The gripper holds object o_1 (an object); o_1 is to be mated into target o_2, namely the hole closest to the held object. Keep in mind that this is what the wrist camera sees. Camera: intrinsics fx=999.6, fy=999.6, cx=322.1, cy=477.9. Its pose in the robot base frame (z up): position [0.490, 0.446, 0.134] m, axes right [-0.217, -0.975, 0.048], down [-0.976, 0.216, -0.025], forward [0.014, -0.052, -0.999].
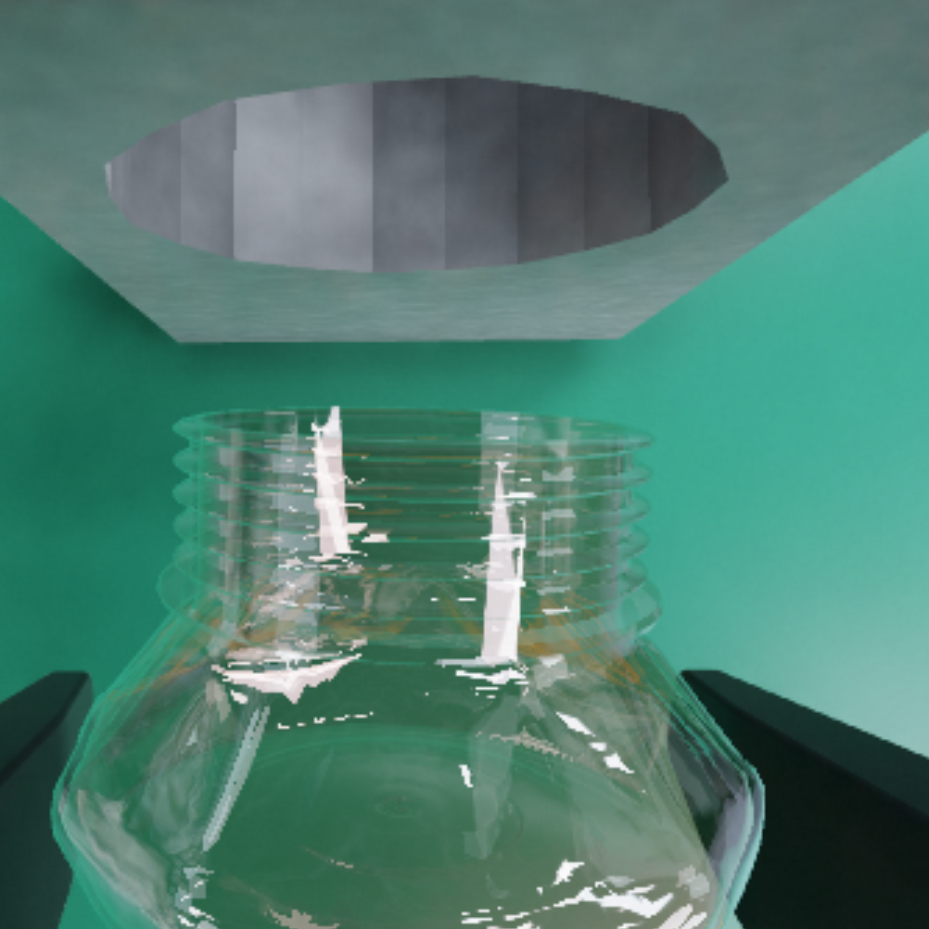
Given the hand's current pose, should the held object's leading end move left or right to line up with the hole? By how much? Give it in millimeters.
0.2 mm left

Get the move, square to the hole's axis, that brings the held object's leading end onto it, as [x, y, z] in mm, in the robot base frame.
[0.0, 0.2, 0.0]

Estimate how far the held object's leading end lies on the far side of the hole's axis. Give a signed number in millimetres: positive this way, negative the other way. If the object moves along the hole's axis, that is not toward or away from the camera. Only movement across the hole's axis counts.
0.0

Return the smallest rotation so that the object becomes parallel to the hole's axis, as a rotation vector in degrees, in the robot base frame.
[2, 9, 1]

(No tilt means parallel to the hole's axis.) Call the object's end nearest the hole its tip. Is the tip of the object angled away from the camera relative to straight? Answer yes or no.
no

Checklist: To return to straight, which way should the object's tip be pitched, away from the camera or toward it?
The tip should be pitched 8.9° away from the camera.

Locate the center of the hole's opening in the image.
(407, 203)

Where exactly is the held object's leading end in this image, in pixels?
(410, 420)

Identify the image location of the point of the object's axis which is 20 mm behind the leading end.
(404, 627)

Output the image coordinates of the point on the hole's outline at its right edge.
(716, 195)

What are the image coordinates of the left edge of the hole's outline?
(114, 211)

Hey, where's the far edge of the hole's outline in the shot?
(408, 272)

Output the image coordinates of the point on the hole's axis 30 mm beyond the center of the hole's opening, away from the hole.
(408, 522)

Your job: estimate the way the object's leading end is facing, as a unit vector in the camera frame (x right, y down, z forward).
[0.02, -0.99, -0.13]

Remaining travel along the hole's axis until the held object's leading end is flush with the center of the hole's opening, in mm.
20.5 mm

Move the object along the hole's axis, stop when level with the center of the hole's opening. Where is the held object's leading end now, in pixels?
(409, 203)
